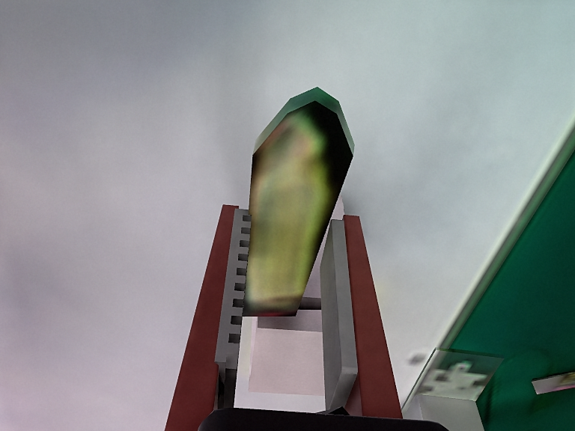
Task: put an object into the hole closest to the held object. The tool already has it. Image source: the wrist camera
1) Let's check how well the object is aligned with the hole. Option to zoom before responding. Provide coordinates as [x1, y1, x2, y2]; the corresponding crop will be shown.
[140, 130, 420, 410]
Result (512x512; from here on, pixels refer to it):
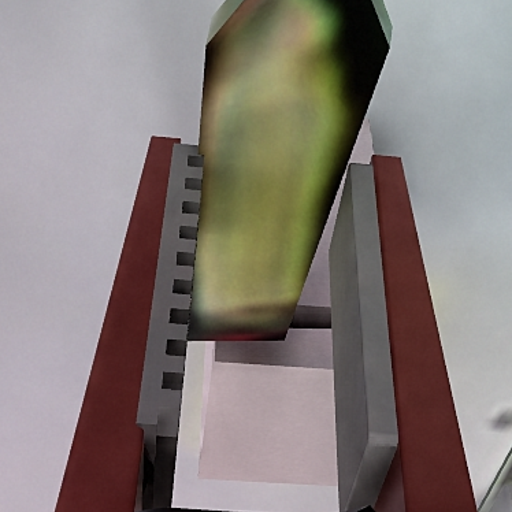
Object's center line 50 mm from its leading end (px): (263, 188)
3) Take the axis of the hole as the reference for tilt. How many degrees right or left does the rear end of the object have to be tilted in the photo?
2° left.
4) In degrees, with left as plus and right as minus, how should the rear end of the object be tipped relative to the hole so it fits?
+2°
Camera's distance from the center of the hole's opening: 17.9 cm
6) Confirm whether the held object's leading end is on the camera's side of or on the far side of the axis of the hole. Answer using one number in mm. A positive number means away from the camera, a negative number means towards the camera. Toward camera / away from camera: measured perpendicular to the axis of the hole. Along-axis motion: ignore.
-7.9
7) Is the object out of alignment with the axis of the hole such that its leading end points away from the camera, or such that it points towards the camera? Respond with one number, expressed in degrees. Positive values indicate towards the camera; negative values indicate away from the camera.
-17
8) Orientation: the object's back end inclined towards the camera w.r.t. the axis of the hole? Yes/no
Yes
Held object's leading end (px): (236, 332)
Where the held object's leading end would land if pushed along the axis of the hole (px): (235, 337)
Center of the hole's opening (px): (310, 318)
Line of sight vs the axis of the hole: 42°
